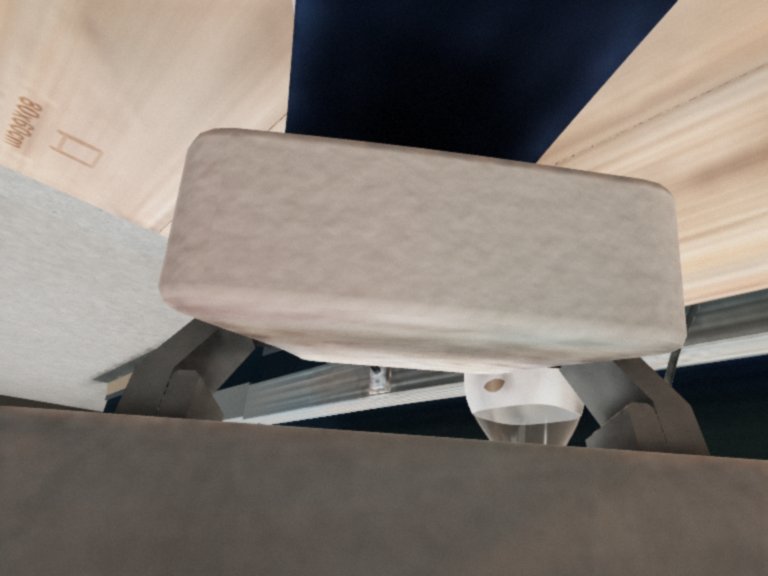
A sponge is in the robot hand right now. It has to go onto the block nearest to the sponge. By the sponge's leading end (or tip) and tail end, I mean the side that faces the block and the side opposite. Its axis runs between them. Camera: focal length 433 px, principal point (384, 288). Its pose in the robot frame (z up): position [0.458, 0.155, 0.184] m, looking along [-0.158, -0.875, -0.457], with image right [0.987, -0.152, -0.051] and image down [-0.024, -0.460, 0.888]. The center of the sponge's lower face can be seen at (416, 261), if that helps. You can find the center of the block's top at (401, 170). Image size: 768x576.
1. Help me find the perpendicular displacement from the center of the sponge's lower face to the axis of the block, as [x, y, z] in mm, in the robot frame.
[-2.6, 17.8, 0.0]
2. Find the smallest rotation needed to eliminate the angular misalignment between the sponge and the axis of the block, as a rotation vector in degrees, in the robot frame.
[-14, 4, 0]
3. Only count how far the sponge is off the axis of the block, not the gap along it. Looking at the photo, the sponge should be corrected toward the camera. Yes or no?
Yes
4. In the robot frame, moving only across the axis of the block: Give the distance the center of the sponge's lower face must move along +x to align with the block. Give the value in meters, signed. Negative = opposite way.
-0.003
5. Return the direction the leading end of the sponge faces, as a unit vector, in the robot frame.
[0.06, 0.23, -0.97]
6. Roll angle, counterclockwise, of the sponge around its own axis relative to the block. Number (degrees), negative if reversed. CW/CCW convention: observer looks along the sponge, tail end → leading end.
14
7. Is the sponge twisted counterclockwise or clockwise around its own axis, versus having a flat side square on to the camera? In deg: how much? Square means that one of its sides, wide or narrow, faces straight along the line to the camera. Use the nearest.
Clockwise, 3 degrees
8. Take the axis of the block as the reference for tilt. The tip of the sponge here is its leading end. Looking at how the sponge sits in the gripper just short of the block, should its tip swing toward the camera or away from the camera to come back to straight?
Its tip should swing 14° away from the camera.
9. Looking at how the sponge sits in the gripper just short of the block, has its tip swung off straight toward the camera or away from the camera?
Its tip has swung 14° toward the camera.
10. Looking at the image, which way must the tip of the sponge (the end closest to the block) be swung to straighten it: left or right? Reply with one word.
left
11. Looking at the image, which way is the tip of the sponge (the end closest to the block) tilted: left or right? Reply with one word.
right
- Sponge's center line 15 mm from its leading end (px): (413, 316)
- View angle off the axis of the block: 47 degrees
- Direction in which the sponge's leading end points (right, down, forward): [0.08, -0.97, 0.23]
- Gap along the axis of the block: 0.016 m
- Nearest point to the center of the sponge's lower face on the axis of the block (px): (399, 222)
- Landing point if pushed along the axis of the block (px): (417, 213)
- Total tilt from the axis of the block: 14 degrees
